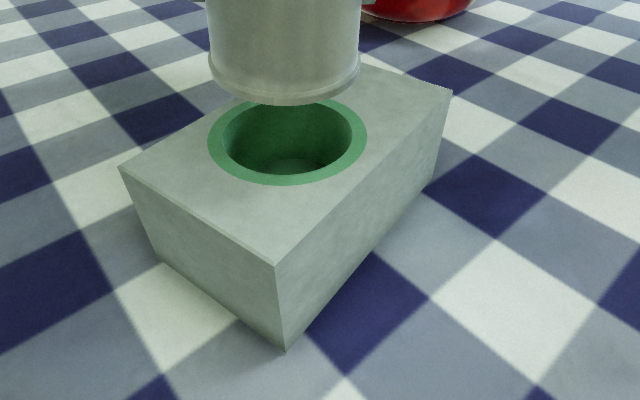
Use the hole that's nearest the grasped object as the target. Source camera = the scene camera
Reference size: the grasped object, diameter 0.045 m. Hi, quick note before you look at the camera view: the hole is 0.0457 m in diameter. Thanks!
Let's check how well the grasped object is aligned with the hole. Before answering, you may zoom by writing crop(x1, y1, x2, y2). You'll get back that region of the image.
crop(170, 0, 520, 350)
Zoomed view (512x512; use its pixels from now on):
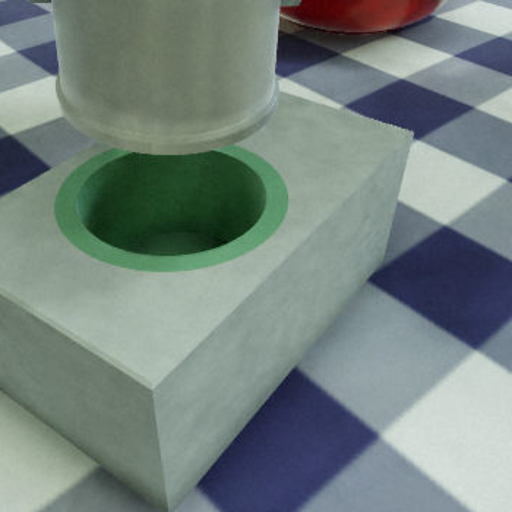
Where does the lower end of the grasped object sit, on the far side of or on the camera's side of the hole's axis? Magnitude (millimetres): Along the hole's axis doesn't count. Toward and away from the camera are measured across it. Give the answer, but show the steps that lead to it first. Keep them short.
Leading end at x=168, y=91, hole at x=172, y=194
Gap along the axis ≈ 27.7 mm
Pushed straight in, it lands at x=176, y=202
Its miss has a component of 7.7 px towards the camera
Scale that way ≈ 2.4 px/mm
Offset = 7.7 / 2.4 = 3.2 mm
So: Camera's side, 3.2 mm
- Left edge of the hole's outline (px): x=76, y=200
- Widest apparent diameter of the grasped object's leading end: 221 px
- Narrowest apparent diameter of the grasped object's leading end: 115 px
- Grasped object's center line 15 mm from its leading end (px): x=167, y=17
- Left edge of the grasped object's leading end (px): x=57, y=92
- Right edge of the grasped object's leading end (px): x=276, y=90
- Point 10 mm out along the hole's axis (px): x=169, y=158
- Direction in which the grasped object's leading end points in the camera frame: [-0.04, 0.66, 0.75]
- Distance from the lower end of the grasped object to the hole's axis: 3.3 mm
